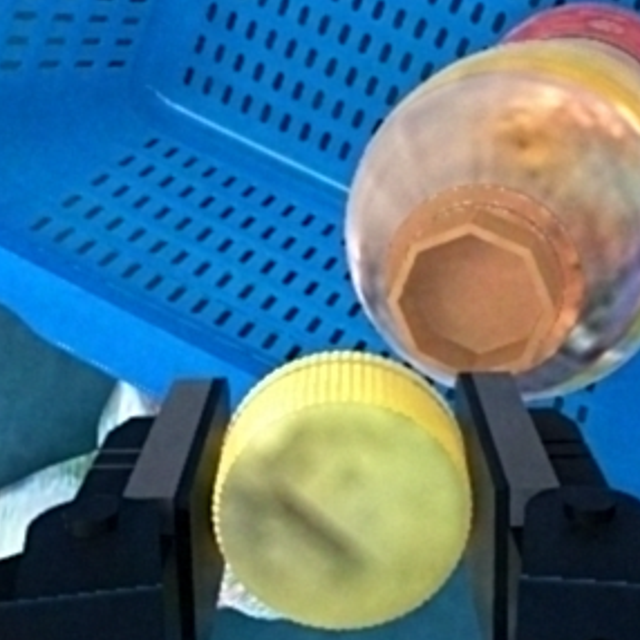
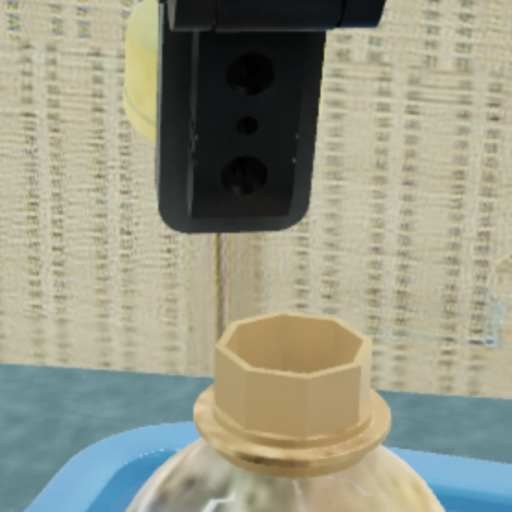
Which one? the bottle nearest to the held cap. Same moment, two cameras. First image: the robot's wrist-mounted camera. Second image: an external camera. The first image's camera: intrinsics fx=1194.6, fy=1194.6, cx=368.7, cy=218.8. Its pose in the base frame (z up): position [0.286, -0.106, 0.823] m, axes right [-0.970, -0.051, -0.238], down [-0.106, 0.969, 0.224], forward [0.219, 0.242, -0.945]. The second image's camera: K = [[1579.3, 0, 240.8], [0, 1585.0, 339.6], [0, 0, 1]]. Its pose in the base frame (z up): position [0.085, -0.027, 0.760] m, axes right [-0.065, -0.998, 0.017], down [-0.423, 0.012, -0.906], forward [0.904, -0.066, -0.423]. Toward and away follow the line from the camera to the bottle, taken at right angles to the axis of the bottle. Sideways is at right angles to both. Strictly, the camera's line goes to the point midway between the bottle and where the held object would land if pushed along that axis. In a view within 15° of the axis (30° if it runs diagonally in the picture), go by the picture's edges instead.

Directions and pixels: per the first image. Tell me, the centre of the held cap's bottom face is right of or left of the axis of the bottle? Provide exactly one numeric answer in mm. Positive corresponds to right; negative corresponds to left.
-3.7
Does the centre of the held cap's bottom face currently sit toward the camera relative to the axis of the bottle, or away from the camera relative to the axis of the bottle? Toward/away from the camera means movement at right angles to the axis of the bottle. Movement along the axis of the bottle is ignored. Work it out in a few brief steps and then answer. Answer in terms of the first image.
The first image: leading end at (343, 466), bottle at (468, 305)
The second image: leading end at (222, 104), bottle at (293, 342)
Let g be the gap along the axis, d the offset away from the first image's camera, and s the offset to the right in the first image
s ≈ -3.7 mm
In the first image it looks 25.1 mm out along the axis: 0.33 g + 0.94 d + 0.03 s = 25.1
In the second image it looks 35.9 mm out along the axis: 0.91 g + 0.13 d - 0.4 s = 35.9
Solving: g = 35.8 mm, d = 14.3 mm
Answer: Away
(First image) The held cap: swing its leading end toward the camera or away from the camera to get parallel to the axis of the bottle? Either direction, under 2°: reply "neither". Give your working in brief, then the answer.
Leading end at (343, 466)
10 mm back along its center line: (344, 502)
If it were straight, that would be at (321, 501)
The difference has a component of 9.5 px toward the camera
At about 7.55 px/mm, that's 9.5 / 7.55 = 1.3 mm
Its back end leans asin(1.3 / 10) = 7° that way, so its leading end points away from the camera
Answer: Toward
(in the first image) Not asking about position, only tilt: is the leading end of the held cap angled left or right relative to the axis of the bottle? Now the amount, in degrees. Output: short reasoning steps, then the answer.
Leading end at (343, 466)
10 mm back along its center line: (344, 502)
If it were straight, that would be at (321, 501)
The difference has a component of 20.2 px right
At about 8.61 px/mm, that's 20.2 / 8.61 = 2.3 mm
Its back end leans asin(2.3 / 10) = 13° that way, so its leading end points left
Answer: 13° left
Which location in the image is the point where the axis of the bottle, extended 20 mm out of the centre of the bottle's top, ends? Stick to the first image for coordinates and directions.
(445, 349)
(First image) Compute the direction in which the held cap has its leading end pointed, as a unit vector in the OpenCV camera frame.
[-0.03, -0.23, 0.97]
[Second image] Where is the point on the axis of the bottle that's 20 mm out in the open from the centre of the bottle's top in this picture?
(297, 223)
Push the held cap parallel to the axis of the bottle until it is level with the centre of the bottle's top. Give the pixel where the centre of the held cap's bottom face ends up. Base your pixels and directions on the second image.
(220, 319)
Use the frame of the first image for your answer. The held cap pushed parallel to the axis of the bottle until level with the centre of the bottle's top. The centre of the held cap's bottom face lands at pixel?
(404, 367)
